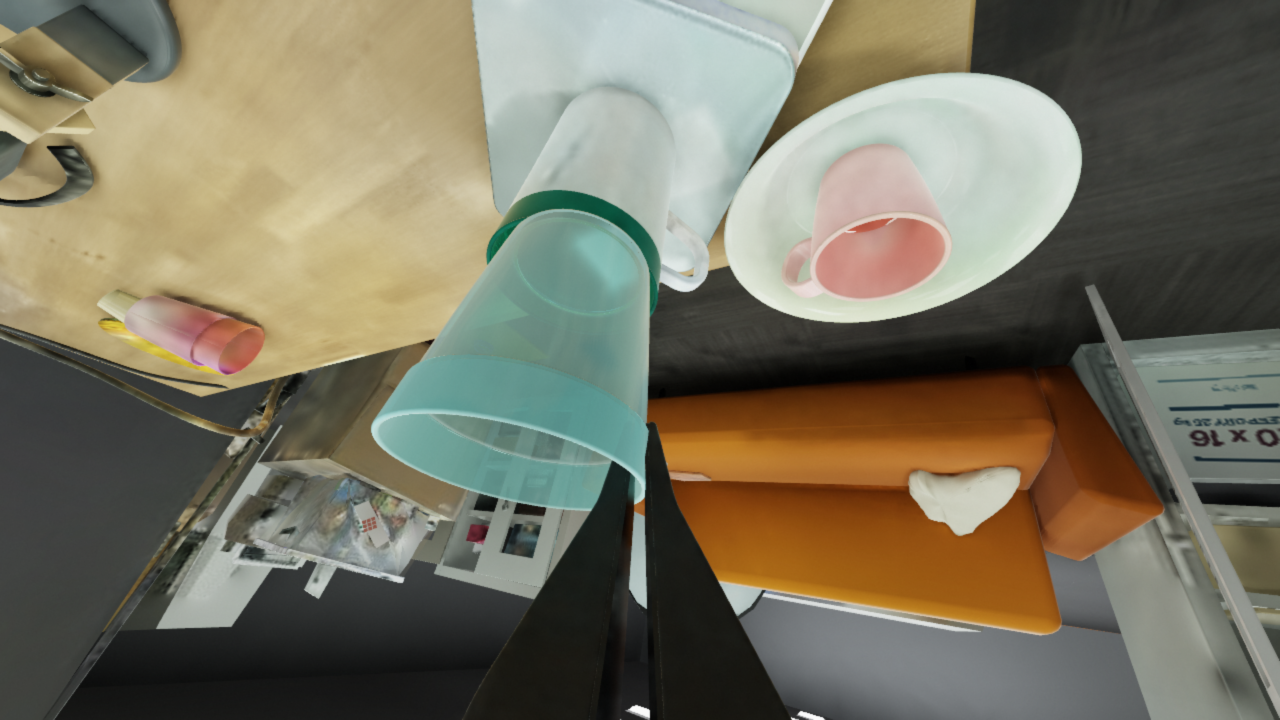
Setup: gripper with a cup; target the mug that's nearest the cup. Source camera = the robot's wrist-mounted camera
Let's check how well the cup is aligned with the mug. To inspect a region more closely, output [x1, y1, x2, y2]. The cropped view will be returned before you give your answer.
[390, 0, 970, 580]
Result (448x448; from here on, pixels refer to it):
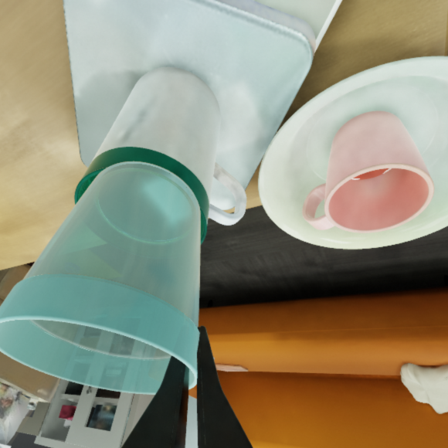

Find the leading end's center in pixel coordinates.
(147, 206)

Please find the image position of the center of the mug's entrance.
(141, 221)

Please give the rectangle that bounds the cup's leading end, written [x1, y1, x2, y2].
[93, 160, 200, 242]

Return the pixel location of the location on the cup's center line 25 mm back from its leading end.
(134, 244)

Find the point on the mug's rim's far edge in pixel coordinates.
(131, 252)

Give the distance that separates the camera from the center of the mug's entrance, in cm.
18.2 cm

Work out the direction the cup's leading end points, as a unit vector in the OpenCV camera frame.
[0.14, -0.82, 0.55]

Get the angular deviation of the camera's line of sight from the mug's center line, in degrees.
53

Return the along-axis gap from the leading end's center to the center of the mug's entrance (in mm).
3.2

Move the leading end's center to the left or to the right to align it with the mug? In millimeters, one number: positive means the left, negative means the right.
0.6

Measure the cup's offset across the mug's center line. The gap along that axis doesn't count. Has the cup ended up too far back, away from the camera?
No

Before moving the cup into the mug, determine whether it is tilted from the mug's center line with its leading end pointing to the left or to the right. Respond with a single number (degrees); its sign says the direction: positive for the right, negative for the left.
0

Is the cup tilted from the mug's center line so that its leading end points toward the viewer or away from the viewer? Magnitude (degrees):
4° away

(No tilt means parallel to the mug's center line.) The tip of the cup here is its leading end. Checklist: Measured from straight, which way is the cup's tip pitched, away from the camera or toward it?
The tip is pitched 4° away from the camera.
